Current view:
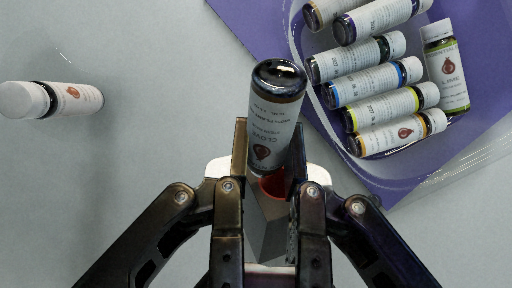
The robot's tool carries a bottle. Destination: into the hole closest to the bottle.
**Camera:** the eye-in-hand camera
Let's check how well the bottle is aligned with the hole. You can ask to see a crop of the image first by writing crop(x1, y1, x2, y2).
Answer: crop(160, 0, 380, 220)
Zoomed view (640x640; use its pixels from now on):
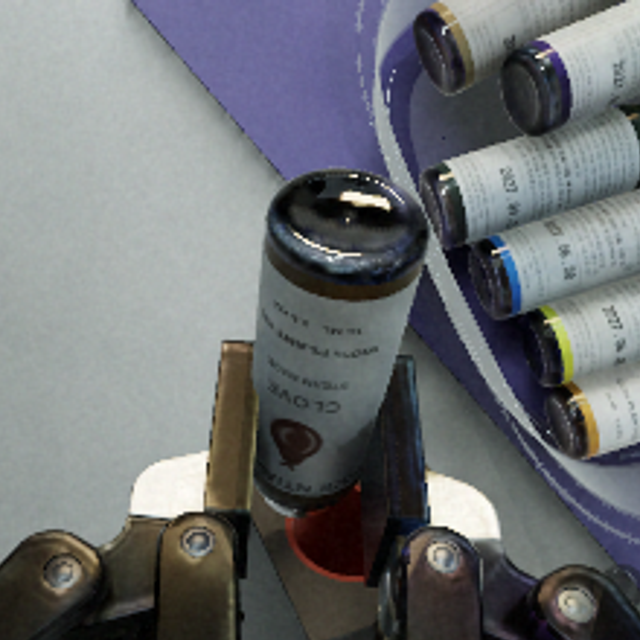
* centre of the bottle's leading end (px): (298, 485)
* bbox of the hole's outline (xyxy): [292, 487, 402, 575]
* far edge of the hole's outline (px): (353, 488)
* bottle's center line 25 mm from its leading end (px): (313, 410)
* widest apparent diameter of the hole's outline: 111 px
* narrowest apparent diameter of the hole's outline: 86 px
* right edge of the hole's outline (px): (401, 540)
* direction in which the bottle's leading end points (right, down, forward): [-0.08, 0.61, 0.78]
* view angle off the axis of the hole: 39°
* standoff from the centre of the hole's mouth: 13.8 mm
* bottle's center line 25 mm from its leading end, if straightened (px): (312, 397)
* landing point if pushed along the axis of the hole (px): (292, 526)
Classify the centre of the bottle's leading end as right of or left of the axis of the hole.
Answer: left
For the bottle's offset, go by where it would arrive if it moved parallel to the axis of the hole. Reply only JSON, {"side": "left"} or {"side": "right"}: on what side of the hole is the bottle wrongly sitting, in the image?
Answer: {"side": "left"}
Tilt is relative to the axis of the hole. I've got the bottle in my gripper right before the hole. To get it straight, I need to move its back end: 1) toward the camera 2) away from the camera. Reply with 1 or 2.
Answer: 2
